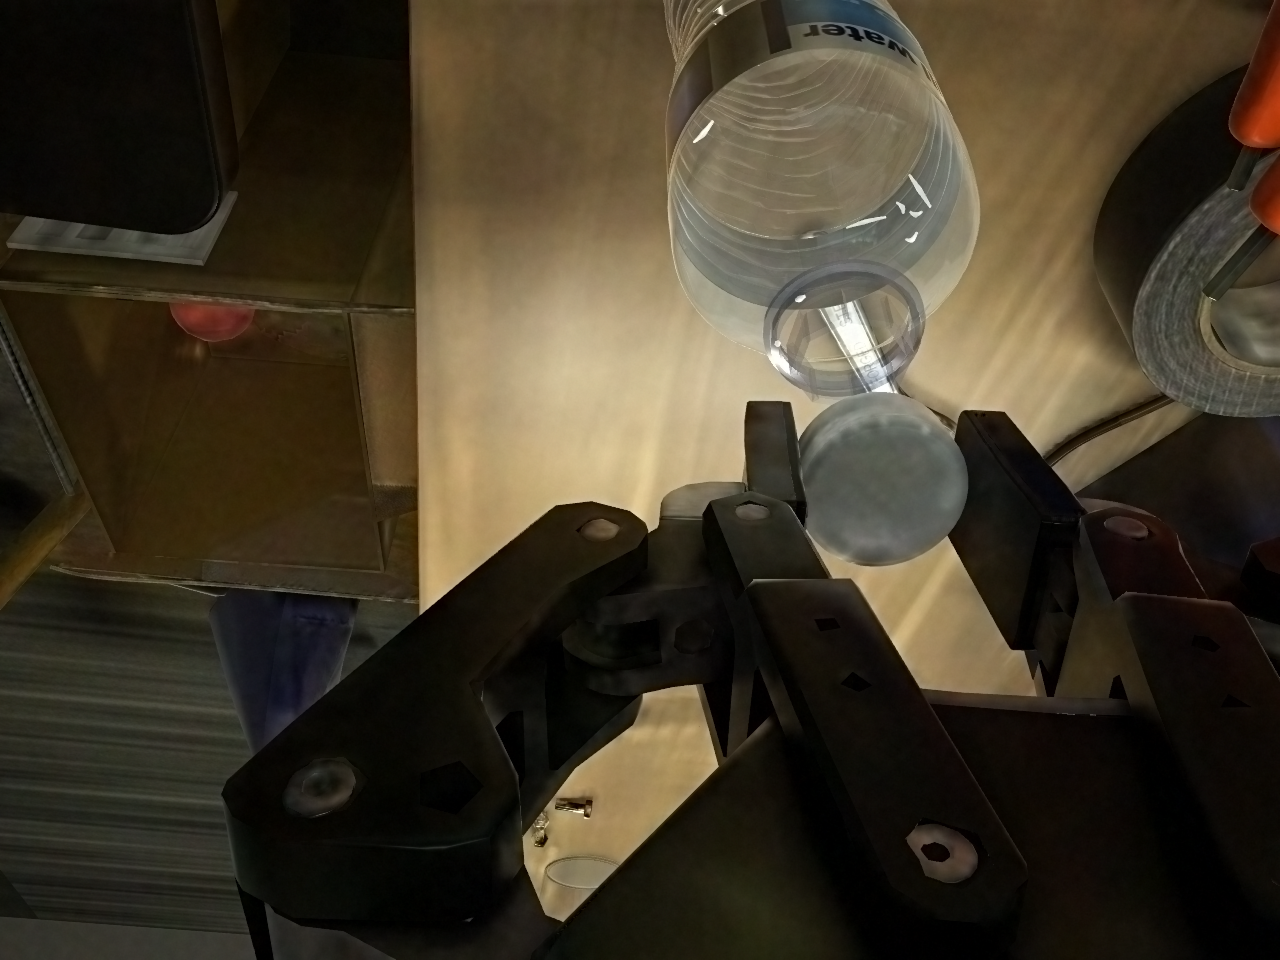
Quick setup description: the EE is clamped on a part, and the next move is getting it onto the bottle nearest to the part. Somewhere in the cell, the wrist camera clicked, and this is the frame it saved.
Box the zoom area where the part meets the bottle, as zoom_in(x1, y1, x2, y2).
zoom_in(760, 220, 1090, 550)
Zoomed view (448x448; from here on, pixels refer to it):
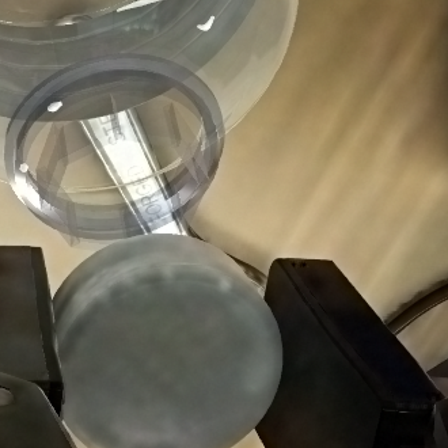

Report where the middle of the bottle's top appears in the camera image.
[123, 196]

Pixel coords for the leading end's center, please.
[150, 335]

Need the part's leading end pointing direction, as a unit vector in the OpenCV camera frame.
[0.04, -0.46, 0.89]

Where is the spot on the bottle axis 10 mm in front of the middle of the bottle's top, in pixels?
[133, 248]

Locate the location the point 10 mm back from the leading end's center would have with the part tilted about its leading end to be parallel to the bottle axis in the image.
[162, 398]

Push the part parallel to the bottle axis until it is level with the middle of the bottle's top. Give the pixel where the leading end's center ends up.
[126, 211]

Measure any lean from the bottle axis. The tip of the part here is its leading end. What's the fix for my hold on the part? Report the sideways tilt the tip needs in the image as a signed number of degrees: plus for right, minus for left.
4°

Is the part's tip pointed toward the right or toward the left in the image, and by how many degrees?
Toward the left, 4°

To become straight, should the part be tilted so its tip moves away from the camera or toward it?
It should be tilted so its tip moves toward the camera.

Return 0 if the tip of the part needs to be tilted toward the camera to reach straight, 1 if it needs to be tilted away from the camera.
0

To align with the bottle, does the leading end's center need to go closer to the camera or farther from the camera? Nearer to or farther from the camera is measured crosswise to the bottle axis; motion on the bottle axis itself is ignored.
closer

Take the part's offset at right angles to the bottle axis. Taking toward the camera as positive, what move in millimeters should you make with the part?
2.6 mm
